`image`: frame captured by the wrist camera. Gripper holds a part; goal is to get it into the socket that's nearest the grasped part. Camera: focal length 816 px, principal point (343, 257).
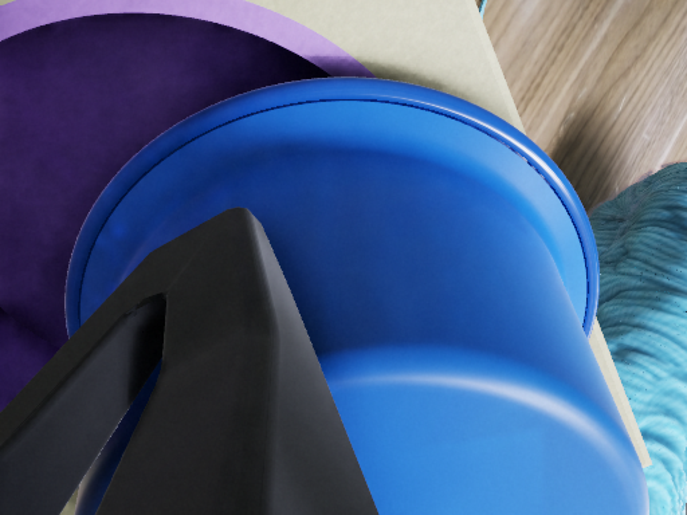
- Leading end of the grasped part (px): (337, 321)
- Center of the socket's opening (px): (165, 281)
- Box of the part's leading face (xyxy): [69, 73, 595, 493]
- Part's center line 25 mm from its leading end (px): (350, 439)
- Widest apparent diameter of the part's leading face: 529 px
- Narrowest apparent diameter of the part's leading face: 416 px
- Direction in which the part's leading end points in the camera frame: [-0.08, -0.56, 0.82]
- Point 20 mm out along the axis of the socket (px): (149, 367)
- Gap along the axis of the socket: 3.3 mm
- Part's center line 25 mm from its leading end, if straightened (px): (350, 437)
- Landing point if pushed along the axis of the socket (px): (335, 308)
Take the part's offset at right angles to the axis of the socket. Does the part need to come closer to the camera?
Yes.
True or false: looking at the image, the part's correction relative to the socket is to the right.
False
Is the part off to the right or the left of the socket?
It's off to the right.
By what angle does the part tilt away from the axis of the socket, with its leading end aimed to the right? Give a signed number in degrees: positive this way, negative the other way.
0
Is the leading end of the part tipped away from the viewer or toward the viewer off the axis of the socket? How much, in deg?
Toward, 1 deg
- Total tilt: 1 deg
